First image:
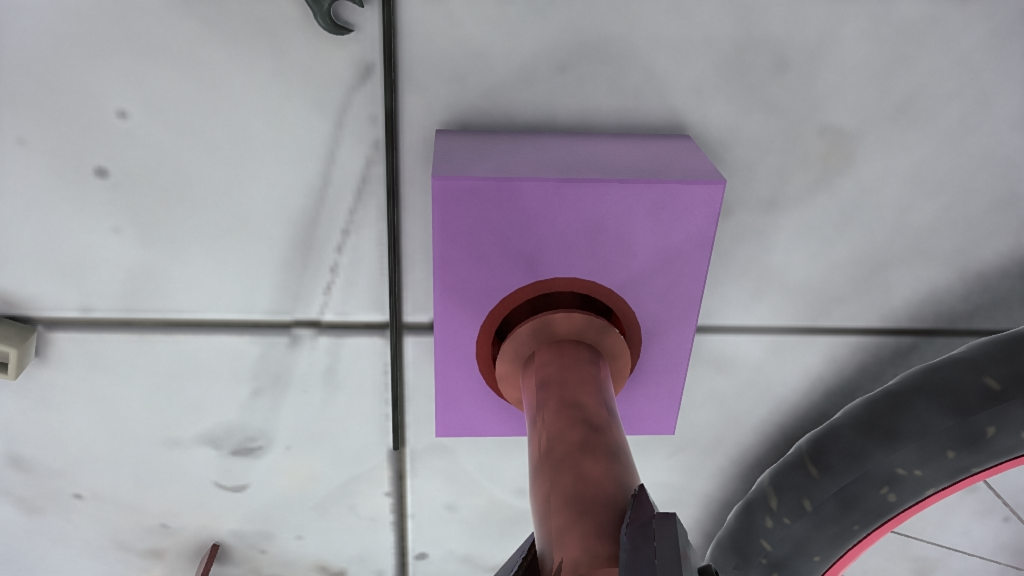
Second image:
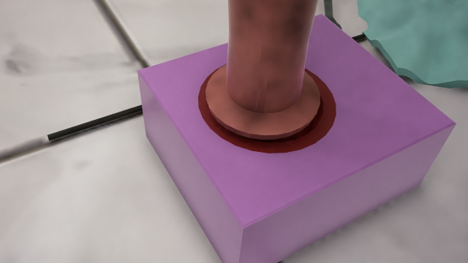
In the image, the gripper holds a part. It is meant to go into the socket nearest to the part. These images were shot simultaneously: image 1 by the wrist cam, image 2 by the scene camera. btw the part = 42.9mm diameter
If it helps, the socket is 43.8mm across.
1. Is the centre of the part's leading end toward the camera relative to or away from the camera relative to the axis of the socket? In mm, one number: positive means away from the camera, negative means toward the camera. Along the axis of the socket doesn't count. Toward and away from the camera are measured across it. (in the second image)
-3
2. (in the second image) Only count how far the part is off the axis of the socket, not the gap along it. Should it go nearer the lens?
No
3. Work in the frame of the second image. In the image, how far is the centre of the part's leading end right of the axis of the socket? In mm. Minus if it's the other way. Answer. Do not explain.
-2
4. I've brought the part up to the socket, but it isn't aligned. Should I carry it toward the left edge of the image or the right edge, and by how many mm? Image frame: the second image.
The right edge, 2 mm
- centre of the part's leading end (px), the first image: x=562, y=363
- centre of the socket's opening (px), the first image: x=559, y=349
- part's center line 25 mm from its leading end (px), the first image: x=571, y=416
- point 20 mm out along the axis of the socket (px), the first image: x=566, y=388
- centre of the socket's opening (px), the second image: x=267, y=100
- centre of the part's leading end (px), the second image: x=262, y=98
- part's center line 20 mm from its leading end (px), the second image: x=266, y=56
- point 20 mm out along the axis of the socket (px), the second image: x=273, y=59
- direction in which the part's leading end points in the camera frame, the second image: [-0.03, 0.67, 0.74]
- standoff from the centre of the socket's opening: 3 mm
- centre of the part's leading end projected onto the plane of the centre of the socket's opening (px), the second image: x=261, y=104
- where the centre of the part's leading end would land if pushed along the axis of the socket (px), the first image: x=561, y=357
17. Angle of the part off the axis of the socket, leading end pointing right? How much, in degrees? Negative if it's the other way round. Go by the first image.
1
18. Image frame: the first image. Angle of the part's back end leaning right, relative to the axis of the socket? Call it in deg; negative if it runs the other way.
-1
